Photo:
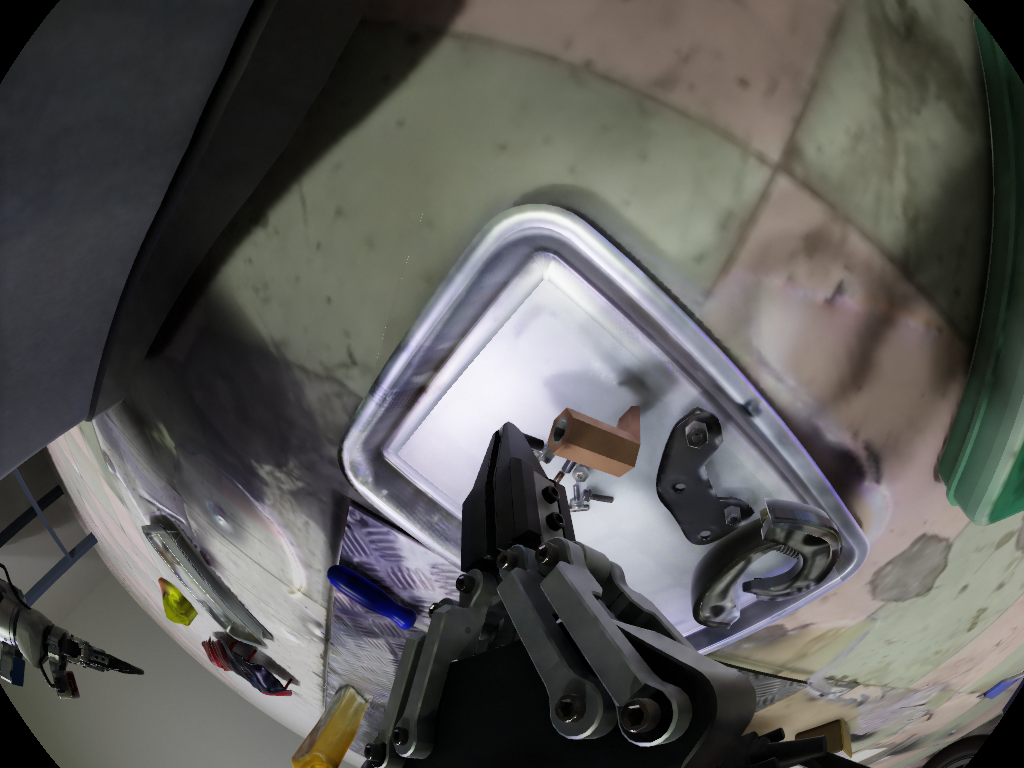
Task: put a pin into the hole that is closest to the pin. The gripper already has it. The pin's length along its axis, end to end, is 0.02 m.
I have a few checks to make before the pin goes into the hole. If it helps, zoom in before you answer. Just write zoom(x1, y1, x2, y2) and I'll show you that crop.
zoom(460, 370, 570, 480)
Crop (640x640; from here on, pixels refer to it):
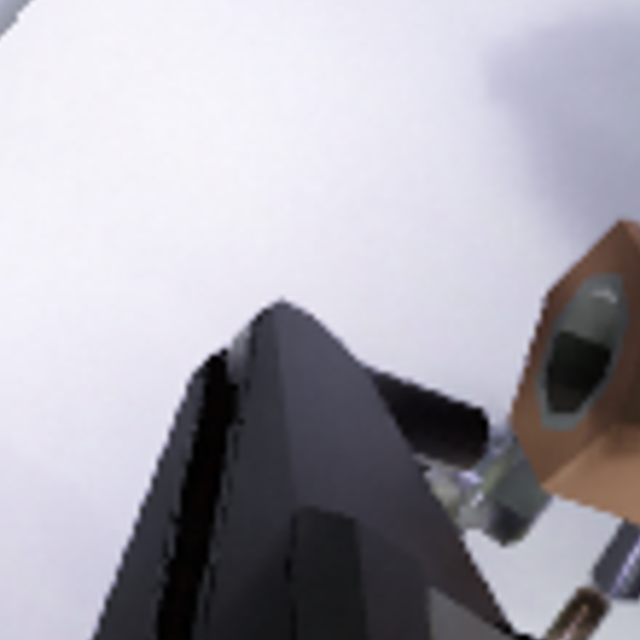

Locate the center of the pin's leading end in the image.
(471, 440)

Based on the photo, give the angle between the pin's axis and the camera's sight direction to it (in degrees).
53.8°

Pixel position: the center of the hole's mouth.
(581, 351)

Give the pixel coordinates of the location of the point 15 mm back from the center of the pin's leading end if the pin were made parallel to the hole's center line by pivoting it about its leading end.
(280, 369)

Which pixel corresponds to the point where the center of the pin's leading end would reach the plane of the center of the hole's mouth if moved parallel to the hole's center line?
(511, 454)

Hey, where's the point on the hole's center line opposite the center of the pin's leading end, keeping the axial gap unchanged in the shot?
(541, 336)

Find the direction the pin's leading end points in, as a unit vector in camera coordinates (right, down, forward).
[0.79, 0.36, 0.49]

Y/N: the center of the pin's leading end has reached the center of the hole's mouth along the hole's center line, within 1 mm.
no

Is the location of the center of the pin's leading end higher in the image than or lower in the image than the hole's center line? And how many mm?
lower, 8.4 mm

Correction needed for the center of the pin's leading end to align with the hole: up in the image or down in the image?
up

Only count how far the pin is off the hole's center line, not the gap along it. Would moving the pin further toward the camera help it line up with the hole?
Yes

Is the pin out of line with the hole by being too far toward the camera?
No

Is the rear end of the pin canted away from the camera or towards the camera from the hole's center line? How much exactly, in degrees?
towards, 12.5°
